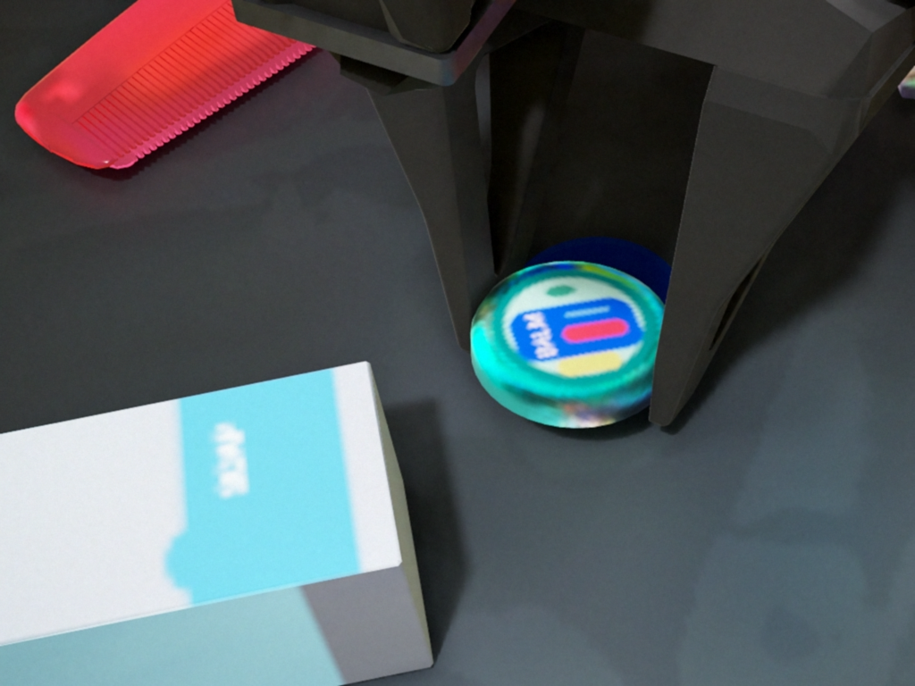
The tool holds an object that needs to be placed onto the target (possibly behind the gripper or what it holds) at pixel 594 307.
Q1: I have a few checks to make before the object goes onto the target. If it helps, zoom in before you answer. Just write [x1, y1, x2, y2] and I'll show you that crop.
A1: [350, 130, 800, 580]
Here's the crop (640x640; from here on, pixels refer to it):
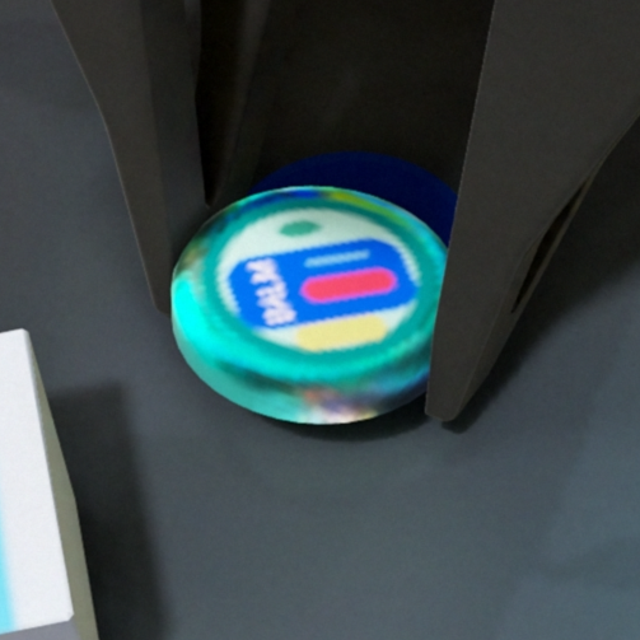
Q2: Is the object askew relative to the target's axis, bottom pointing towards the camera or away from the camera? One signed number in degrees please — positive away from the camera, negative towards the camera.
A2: -9.6
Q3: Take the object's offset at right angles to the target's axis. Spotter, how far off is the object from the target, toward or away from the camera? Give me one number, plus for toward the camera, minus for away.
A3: +14.8 mm
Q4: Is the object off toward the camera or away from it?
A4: toward
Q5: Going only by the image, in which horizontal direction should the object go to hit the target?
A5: Rightward
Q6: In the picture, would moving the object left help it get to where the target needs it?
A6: No
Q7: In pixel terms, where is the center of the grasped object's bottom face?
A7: [315, 314]
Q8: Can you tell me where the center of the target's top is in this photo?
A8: [348, 252]
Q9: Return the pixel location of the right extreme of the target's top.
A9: [481, 245]
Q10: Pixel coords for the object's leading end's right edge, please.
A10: [460, 316]
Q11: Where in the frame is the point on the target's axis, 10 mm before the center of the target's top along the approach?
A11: [346, 206]
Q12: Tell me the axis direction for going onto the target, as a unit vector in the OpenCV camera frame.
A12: [0.10, 0.57, 0.81]
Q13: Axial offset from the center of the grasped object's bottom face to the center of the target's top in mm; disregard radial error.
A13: 7.2 mm
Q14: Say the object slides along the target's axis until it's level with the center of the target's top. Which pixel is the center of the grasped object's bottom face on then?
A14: [317, 346]
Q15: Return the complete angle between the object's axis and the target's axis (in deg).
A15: 10.9 degrees
